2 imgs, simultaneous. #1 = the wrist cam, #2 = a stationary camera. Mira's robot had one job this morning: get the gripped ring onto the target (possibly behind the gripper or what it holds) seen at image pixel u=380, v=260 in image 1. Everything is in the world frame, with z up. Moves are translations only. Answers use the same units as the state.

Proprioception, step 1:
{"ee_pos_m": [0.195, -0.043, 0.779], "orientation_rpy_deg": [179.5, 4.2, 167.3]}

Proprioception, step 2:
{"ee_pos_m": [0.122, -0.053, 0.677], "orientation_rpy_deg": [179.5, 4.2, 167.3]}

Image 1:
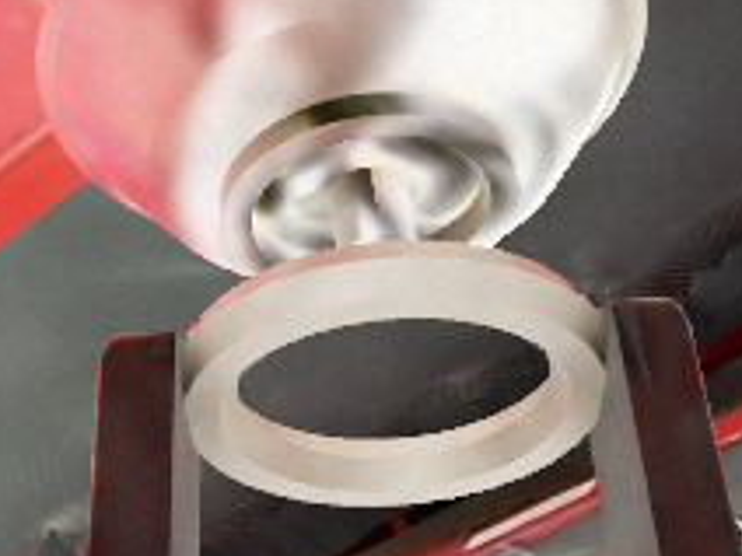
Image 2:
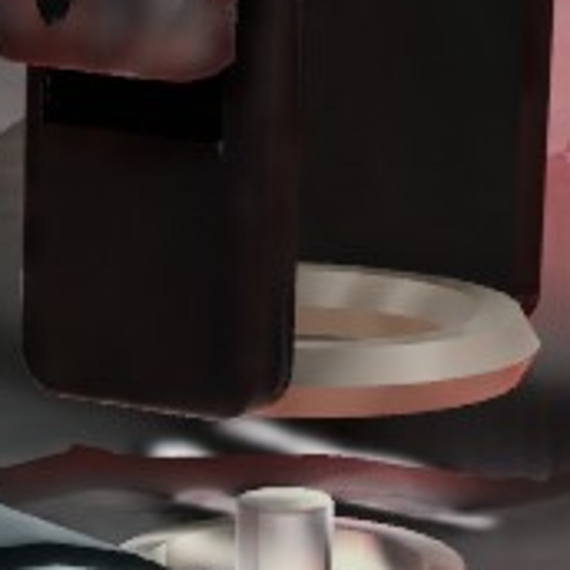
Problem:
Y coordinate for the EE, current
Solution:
-0.053 m

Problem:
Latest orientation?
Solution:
[179.5, 4.2, 167.3]

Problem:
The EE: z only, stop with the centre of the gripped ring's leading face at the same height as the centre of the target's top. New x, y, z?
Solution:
[0.122, -0.053, 0.666]

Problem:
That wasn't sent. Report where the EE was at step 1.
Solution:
[0.195, -0.043, 0.779]

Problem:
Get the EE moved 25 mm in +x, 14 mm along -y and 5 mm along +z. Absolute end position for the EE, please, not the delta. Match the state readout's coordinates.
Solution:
[0.147, -0.067, 0.682]
